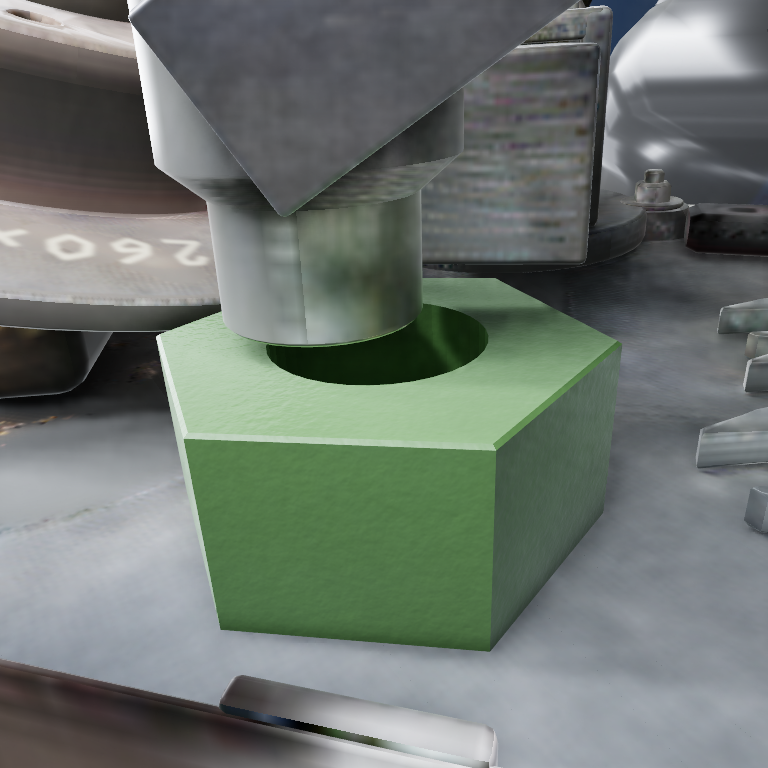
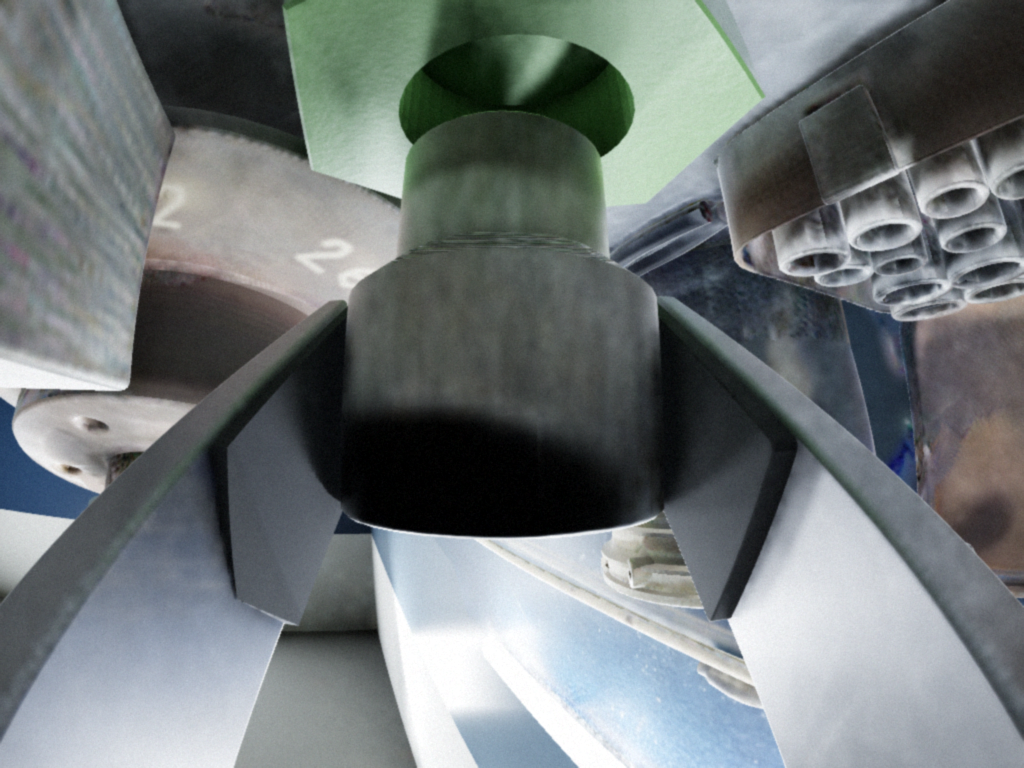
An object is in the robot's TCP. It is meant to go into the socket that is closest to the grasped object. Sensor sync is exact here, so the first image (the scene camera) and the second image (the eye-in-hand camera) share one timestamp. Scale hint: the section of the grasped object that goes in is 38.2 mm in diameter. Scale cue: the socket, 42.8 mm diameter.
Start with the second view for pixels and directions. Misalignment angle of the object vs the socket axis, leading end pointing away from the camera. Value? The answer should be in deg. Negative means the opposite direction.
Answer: 0
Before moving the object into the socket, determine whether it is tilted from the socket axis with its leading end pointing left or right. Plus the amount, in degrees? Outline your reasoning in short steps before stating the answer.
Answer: Leading end at [503, 169]
50 mm back along its center line: [502, 428]
If it were straight, that would be at [508, 428]
The difference has a component of 5.7 px left
At about 5.92 px/mm, that's 5.7 / 5.92 = 1.0 mm
Its rear end leans asin(1.0 / 50) = 1° that way, so its leading end points right
So: Right, 1 degree
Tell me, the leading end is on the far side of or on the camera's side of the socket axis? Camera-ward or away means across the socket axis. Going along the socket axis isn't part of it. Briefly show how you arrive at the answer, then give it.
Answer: The second view: leading end at [503, 169], socket at [517, 119]
The first view: leading end at [324, 312], socket at [377, 337]
Let g be the gap along the axis, d the offset away from the second view's camera, and s the offset to the right in the second view
s ≈ -2.8 mm
In the second view it looks 10.0 mm out along the axis: 0.78 g + 0.63 d + 0.01 s = 10.0
In the first view it looks -10.0 mm across the axis (right is positive): -1.0 d + 0.09 s = -10.0
Solving: g = 5.0 mm, d = 9.7 mm
So: Far side
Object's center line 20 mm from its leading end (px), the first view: [316, 208]
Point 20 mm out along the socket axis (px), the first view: [371, 235]
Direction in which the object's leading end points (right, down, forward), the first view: [0.04, 0.91, 0.41]
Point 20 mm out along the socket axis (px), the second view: [520, 212]
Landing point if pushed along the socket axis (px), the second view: [503, 149]
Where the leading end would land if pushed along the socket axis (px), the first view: [326, 336]
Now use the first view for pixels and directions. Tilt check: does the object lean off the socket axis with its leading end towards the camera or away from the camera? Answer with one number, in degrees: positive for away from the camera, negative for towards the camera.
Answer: -1
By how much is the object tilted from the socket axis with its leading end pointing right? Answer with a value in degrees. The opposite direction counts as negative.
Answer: 0
